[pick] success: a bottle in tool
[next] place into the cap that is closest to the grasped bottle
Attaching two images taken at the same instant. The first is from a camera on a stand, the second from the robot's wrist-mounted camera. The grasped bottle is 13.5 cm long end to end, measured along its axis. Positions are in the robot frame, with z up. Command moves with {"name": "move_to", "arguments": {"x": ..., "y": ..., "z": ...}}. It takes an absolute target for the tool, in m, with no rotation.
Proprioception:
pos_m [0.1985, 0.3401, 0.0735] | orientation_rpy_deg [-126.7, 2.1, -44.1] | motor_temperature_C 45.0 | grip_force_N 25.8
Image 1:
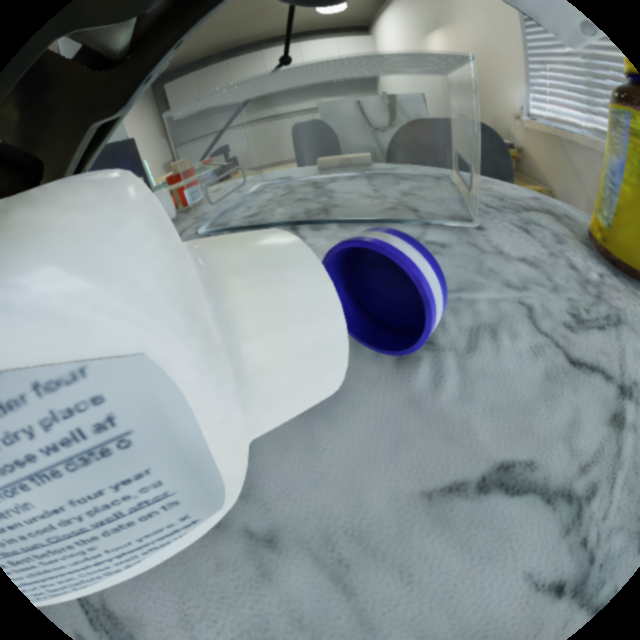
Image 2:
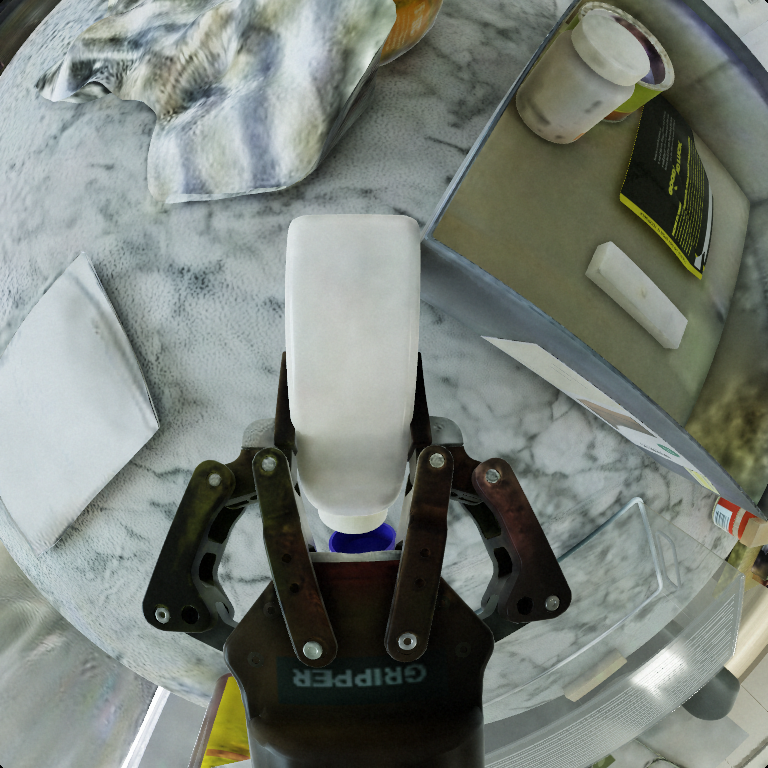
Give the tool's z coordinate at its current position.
0.0735
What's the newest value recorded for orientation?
[-126.7, 2.1, -44.1]
